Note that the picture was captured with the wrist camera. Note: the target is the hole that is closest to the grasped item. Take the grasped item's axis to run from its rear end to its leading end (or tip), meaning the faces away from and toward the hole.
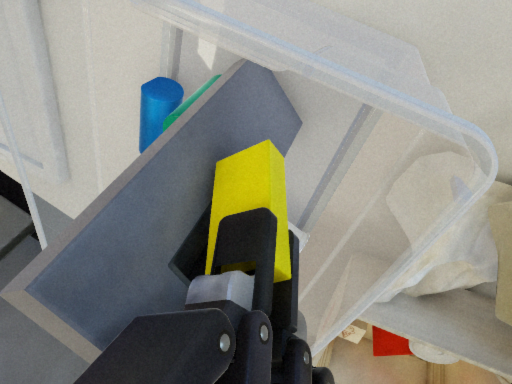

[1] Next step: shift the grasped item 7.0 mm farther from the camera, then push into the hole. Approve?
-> No. Swing the grasped item's rear end 4° down in the image and 12° closer to the camera, pivoting on its leading end. Roll it 19° clockwise, as seen from its rear end. Then make that move, and slide it straight in.
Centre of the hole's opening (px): (221, 222)
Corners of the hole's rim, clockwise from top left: (237, 165), (257, 193), (201, 293), (171, 262)
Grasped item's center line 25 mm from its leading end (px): (271, 205)
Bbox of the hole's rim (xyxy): [171, 165, 257, 293]
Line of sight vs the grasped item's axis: 58°
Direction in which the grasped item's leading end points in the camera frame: [-0.85, 0.32, 0.42]
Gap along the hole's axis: 6.1 mm
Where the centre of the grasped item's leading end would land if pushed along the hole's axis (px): (210, 225)
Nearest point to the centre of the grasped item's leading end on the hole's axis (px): (231, 219)
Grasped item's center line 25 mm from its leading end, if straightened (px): (265, 211)
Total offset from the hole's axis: 7.0 mm
